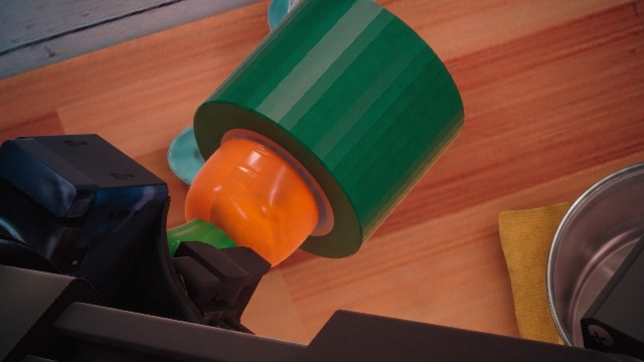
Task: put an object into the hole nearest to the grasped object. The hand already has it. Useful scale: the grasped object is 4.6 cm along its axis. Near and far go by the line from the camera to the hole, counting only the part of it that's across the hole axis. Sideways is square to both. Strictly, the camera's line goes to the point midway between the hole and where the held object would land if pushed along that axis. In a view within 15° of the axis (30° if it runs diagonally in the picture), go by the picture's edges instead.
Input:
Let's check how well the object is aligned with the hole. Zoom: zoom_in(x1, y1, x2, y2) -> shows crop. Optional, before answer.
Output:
zoom_in(180, 80, 380, 280)
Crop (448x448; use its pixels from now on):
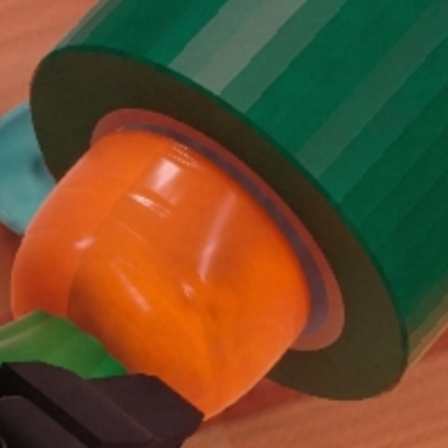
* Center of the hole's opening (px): (213, 229)
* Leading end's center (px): (199, 231)
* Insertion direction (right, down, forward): [0.61, -0.67, 0.42]
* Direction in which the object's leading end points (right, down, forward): [0.59, -0.66, 0.46]
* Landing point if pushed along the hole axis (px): (213, 215)

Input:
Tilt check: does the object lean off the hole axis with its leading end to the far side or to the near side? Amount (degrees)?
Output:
3 degrees to the far side

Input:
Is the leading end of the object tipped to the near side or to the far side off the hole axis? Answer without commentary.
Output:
Far side

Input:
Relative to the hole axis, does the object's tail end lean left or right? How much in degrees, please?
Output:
0 degrees

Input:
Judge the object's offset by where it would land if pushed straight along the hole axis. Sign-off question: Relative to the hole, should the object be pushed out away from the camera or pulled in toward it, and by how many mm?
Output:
Out away from the camera, 3.3 mm
